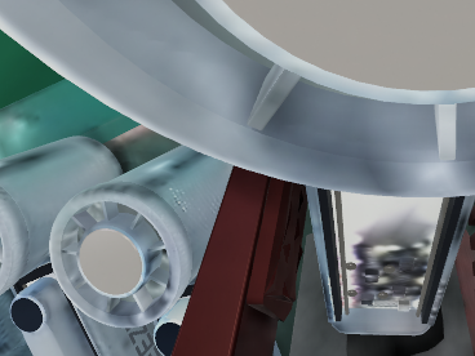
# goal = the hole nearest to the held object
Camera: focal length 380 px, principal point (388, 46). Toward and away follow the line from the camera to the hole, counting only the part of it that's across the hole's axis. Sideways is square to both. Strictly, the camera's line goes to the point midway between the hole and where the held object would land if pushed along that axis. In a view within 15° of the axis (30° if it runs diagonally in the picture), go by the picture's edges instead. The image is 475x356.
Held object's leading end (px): (382, 272)
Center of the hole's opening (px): (391, 295)
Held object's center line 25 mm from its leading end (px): (384, 233)
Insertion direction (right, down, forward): [0.42, 0.77, 0.47]
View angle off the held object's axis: 21 degrees
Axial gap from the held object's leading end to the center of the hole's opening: 7.9 mm
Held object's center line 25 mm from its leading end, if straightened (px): (343, 228)
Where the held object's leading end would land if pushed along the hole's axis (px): (392, 284)
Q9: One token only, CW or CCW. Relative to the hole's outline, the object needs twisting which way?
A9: CCW
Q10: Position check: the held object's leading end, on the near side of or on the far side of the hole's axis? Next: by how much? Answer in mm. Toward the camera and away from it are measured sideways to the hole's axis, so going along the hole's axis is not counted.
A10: 2.1 mm to the far side
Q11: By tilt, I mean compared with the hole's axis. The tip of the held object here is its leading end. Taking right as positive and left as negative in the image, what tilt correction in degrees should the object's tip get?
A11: 16°
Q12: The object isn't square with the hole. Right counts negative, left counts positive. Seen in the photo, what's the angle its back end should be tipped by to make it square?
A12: 16°
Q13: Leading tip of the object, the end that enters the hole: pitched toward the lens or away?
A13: Away
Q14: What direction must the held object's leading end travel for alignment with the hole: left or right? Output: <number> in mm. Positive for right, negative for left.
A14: -2.4
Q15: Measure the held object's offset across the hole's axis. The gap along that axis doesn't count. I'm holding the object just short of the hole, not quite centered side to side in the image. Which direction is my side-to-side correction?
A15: Leftward.
